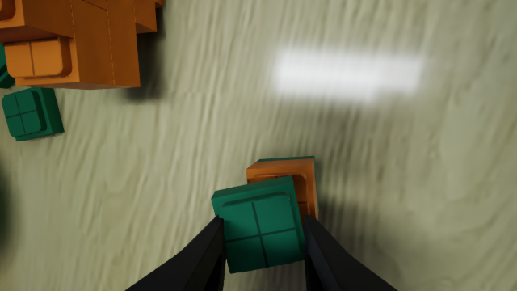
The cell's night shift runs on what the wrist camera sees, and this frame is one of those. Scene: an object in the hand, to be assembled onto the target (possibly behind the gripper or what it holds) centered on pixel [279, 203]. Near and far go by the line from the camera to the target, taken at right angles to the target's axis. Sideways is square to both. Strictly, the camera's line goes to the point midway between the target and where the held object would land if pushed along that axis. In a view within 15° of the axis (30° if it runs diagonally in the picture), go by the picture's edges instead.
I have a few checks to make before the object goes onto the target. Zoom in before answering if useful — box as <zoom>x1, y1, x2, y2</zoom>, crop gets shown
<zoom>160, 131, 320, 291</zoom>
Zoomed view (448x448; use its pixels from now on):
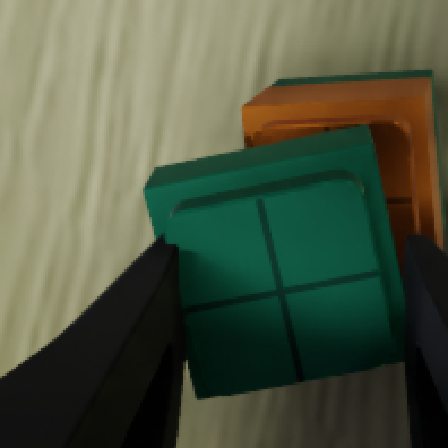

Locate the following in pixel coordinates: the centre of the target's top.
(333, 202)

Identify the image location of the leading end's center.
(283, 247)

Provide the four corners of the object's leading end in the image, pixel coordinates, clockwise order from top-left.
(154, 167), (367, 123), (410, 325), (203, 365)

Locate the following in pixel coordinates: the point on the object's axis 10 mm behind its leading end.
(282, 277)

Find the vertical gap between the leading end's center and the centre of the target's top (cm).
1.75

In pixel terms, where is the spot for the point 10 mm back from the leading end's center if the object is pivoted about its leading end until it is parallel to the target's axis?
(266, 274)

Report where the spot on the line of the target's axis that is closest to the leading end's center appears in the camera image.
(313, 240)

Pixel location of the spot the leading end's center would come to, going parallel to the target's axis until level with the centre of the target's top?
(307, 208)

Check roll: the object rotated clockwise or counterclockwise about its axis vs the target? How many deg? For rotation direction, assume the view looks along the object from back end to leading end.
6.4° counterclockwise

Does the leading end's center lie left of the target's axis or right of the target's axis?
Left

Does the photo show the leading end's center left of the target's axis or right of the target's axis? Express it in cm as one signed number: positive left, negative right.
0.33

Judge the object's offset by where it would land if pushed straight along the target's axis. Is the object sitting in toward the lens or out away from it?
out

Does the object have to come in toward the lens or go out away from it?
in

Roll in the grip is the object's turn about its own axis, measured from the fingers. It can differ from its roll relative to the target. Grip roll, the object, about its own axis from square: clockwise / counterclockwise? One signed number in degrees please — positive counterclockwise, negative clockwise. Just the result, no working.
12.4

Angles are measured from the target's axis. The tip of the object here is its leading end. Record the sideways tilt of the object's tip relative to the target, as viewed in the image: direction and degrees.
Left, 11.1°

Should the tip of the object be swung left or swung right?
It should be swung right.

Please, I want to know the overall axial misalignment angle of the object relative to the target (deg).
11.9
